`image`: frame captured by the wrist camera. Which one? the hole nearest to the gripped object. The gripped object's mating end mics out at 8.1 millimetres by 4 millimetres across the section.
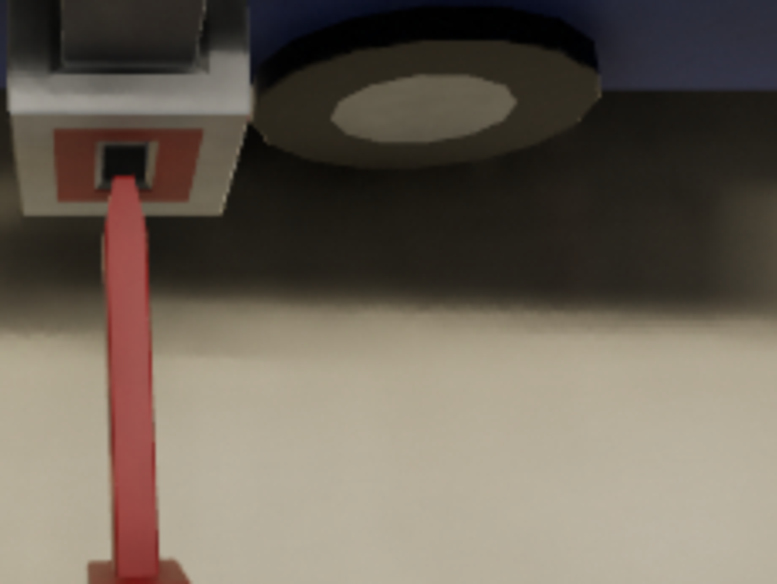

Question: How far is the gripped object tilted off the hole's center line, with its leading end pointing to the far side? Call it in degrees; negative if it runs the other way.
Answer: -11

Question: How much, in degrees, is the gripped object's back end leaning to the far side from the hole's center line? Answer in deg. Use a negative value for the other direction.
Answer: 11

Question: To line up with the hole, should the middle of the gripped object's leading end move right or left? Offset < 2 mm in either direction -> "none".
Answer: none

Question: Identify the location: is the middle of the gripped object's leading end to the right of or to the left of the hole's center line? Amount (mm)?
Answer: 0.3 mm left

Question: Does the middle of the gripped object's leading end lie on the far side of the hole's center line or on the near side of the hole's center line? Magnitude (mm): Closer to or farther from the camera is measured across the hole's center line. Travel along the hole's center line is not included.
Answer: 5.4 mm to the near side

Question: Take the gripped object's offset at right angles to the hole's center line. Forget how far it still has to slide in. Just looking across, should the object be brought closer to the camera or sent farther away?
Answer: farther away

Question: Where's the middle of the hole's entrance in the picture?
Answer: (125, 166)

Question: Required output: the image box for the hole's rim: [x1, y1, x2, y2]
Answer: [99, 142, 154, 187]

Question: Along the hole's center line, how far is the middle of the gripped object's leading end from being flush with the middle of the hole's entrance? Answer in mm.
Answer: 3.1 mm

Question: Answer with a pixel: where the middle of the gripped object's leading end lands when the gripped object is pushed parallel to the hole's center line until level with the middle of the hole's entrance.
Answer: (122, 147)

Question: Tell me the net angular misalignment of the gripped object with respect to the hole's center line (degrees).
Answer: 11

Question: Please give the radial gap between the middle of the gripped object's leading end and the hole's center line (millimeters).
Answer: 5.4
